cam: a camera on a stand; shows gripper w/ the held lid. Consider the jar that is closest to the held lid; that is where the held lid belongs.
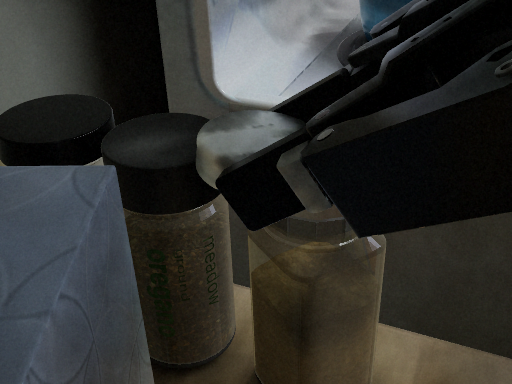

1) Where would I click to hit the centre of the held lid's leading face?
(258, 165)
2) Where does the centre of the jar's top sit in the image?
(316, 191)
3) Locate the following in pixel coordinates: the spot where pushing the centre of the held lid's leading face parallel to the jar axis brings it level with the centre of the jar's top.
(258, 185)
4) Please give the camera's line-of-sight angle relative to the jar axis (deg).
58°
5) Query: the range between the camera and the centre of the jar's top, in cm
21.7 cm
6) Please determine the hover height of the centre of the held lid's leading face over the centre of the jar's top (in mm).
8.5 mm
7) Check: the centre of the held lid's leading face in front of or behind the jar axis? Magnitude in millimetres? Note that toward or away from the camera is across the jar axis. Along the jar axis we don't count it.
Behind, 3.7 mm
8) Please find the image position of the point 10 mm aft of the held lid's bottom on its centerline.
(260, 140)
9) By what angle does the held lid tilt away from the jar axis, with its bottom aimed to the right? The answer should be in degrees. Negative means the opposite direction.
-5
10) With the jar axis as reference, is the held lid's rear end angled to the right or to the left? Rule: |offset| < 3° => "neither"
Right
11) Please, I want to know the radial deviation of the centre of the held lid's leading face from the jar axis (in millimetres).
20.9 mm
